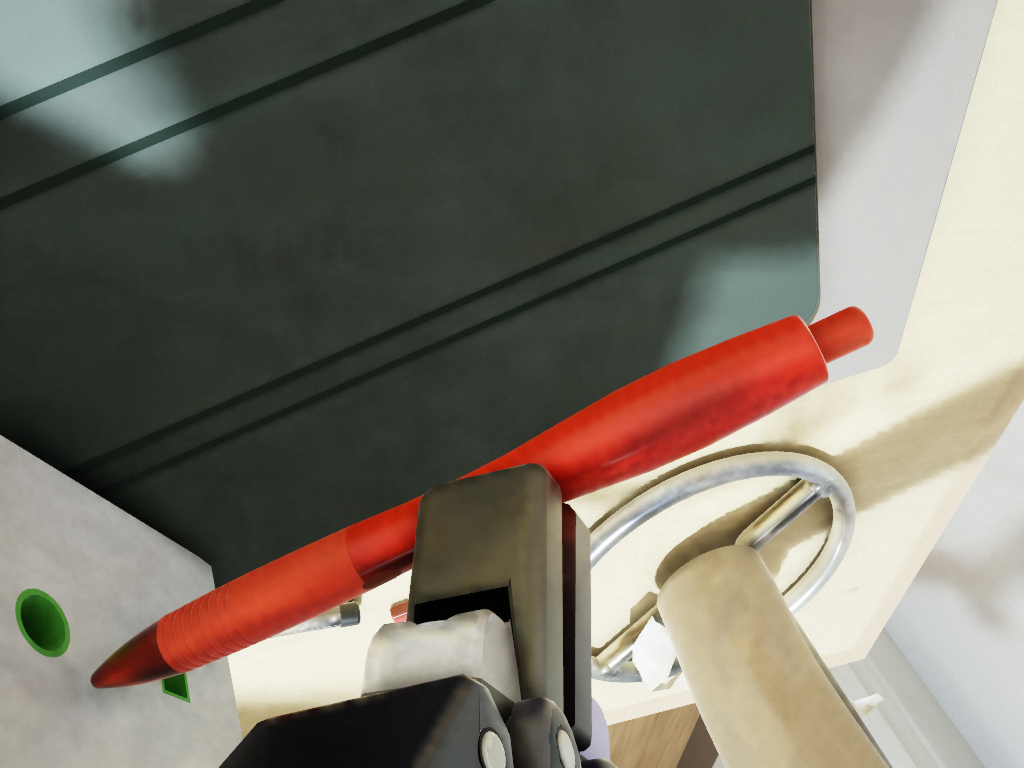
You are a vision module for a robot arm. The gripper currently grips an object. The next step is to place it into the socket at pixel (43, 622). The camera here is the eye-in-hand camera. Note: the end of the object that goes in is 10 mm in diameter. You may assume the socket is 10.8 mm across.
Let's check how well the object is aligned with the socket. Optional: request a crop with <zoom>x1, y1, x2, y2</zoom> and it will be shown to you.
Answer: <zoom>0, 378, 390, 768</zoom>
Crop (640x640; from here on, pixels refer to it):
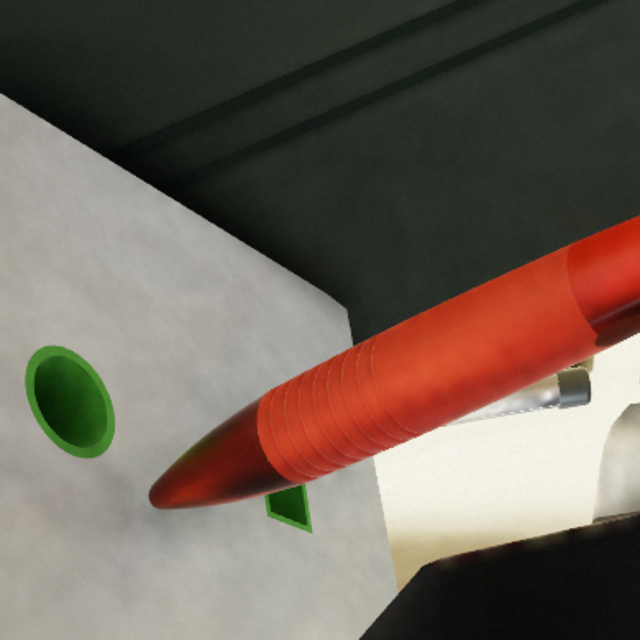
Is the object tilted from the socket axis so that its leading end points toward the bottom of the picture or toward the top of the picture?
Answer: up
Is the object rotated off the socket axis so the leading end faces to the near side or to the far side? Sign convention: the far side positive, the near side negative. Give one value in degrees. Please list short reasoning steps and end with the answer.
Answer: If it were straight, the object would be seen about 58° from end-on
It's seen about 51° from end-on
Its rear end leans 58 - 51 = 7° to the near side, so its leading end points to the far side
Answer: 7
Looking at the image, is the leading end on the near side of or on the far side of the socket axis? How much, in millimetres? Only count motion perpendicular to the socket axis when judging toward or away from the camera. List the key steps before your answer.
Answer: Leading end at (156, 497), socket at (71, 401)
Gap along the axis ≈ 2.9 mm
Pushed straight in, it lands at (134, 509)
Its miss has a component of 5.3 px to the far side
Scale that way ≈ 5.76 px/mm
Offset = 5.3 / 5.76 = 0.9 mm
Answer: far side, 0.9 mm
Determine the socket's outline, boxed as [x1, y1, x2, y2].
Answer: [33, 355, 107, 447]
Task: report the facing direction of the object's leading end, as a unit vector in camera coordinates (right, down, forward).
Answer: [-0.88, 0.43, 0.18]
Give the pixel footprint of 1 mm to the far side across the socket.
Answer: 5.8
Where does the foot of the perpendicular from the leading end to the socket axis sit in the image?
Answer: (94, 388)
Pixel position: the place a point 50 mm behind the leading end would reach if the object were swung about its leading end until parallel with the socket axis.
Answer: (557, 281)
